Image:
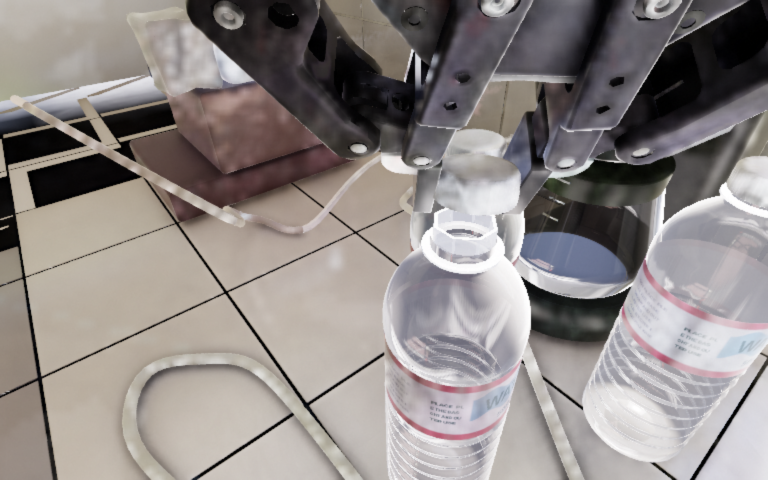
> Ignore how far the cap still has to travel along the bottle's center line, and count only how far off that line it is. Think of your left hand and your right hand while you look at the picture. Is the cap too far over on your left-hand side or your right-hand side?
It's too far over on the right-hand side.
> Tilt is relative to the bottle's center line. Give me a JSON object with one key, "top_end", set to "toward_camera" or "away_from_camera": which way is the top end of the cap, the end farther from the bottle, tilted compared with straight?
{"top_end": "away_from_camera"}
